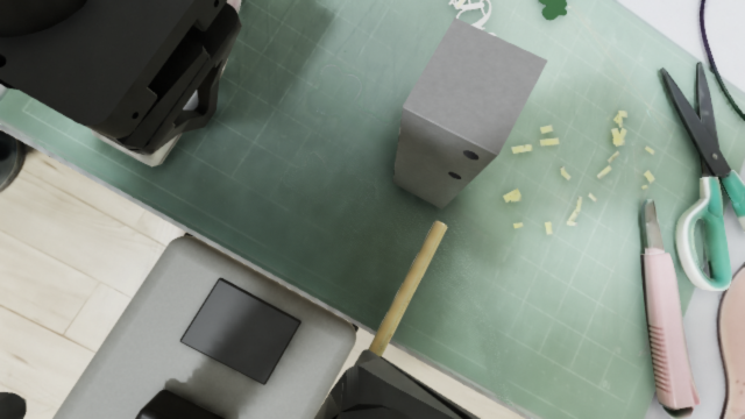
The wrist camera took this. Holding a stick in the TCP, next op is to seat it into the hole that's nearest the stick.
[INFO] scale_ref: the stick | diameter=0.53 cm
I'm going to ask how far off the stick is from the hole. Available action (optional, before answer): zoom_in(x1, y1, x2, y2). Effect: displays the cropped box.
zoom_in(360, 140, 560, 340)
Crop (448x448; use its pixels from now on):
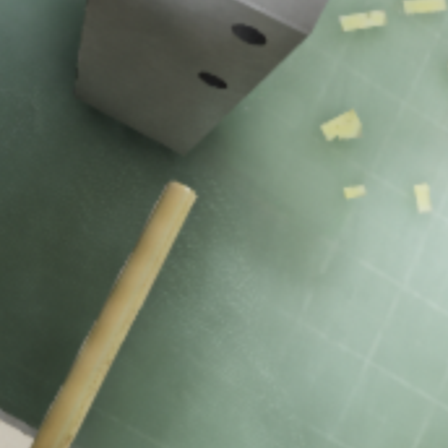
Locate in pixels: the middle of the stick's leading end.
(182, 187)
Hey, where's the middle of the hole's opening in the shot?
(248, 34)
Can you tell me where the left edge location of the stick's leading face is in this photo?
(168, 180)
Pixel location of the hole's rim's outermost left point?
(231, 26)
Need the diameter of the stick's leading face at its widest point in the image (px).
32
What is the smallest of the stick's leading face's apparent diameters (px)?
7
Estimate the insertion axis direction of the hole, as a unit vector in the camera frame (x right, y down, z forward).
[0.49, -0.86, 0.14]
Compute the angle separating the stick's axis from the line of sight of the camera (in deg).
77.0
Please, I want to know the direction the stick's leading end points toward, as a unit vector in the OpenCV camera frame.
[0.48, -0.86, 0.17]
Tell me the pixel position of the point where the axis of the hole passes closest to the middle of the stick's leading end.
(175, 171)
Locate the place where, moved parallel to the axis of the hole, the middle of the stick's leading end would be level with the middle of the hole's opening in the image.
(251, 58)
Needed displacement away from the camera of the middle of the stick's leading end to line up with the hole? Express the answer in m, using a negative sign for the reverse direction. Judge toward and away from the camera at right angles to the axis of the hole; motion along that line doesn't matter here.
-0.0084
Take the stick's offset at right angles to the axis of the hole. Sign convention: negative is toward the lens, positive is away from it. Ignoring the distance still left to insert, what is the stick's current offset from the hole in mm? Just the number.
8.4
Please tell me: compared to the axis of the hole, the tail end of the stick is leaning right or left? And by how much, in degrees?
0.8 degrees right
